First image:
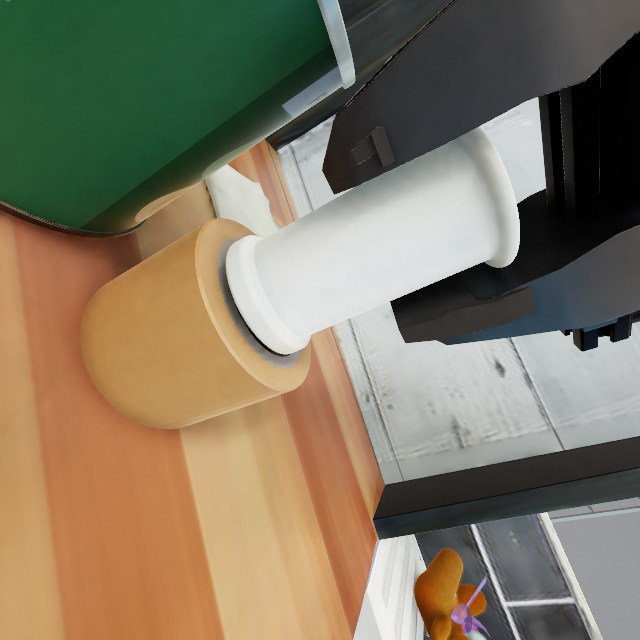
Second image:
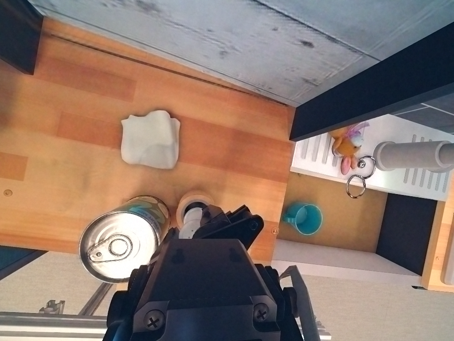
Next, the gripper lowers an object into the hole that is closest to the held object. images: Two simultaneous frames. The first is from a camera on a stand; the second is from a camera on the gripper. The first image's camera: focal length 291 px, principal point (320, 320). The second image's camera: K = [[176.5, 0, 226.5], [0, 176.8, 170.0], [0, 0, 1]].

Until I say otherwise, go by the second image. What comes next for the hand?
Shift the object 5.5 mm to the near side. Then slide it straight in.
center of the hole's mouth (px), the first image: (267, 302)
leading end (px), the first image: (265, 299)
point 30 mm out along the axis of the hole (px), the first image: (372, 253)
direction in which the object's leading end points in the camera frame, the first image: [-0.88, 0.38, 0.28]
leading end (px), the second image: (197, 220)
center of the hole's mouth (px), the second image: (197, 214)
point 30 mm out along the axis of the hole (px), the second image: (197, 223)
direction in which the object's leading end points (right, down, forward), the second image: [-0.16, -0.01, 0.99]
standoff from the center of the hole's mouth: 2.4 mm
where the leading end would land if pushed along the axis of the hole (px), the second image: (196, 219)
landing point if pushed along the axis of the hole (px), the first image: (257, 302)
